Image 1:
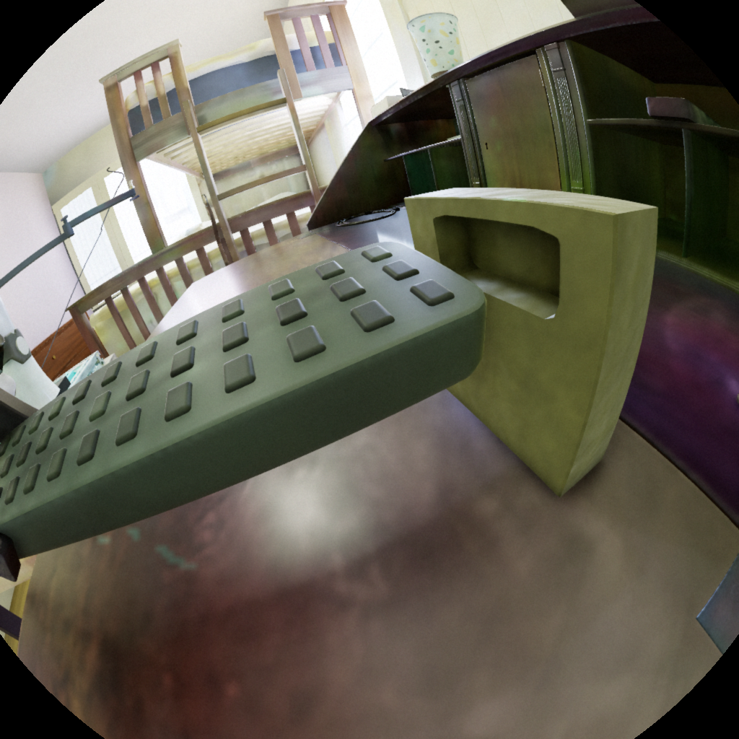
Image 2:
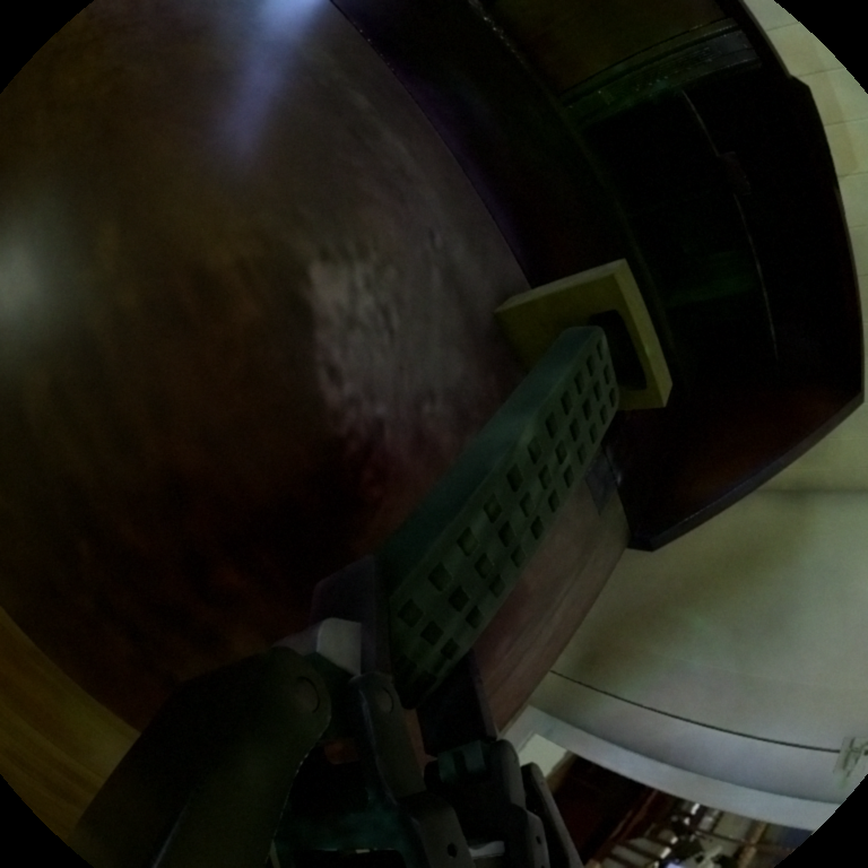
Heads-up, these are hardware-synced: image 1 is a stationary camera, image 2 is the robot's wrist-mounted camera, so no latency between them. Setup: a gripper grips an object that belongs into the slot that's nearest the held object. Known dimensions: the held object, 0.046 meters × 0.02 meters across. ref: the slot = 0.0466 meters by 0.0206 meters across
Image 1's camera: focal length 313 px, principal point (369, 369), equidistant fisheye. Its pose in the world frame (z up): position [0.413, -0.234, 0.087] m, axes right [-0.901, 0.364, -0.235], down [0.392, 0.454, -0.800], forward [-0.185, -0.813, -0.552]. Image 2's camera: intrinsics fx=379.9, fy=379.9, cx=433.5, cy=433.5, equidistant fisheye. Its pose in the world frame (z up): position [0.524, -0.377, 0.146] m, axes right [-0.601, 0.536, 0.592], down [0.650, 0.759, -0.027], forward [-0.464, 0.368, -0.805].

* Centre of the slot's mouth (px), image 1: (486, 258)
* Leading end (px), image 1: (439, 290)
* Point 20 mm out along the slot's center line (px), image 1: (420, 279)
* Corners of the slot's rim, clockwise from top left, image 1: (431, 214), (559, 231), (557, 325), (442, 275)
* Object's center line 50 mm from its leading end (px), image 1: (247, 369)
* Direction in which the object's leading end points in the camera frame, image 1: [0.90, -0.40, 0.18]
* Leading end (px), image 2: (596, 362)
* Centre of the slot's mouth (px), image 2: (617, 353)
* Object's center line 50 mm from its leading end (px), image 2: (554, 429)
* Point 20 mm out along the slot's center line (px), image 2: (605, 375)
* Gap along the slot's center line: 1.35 cm
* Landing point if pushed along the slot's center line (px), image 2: (605, 348)
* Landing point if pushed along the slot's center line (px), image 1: (479, 276)

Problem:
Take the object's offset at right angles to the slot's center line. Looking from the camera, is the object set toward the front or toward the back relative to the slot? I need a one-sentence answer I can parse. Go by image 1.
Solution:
It is set toward the back.

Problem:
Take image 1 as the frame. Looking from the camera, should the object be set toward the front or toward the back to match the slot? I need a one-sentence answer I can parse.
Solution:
It should be set toward the front.

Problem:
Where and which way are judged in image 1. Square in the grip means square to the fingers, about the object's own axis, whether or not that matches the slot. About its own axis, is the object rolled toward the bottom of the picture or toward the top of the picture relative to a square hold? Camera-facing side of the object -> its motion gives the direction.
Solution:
Down

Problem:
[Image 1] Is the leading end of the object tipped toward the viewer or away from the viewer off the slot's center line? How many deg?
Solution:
0 degrees

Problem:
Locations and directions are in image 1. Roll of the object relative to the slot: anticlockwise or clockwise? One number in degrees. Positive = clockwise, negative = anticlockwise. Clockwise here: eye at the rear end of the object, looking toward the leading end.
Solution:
9

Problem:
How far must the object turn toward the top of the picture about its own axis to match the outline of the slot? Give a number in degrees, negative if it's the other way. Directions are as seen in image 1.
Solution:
9
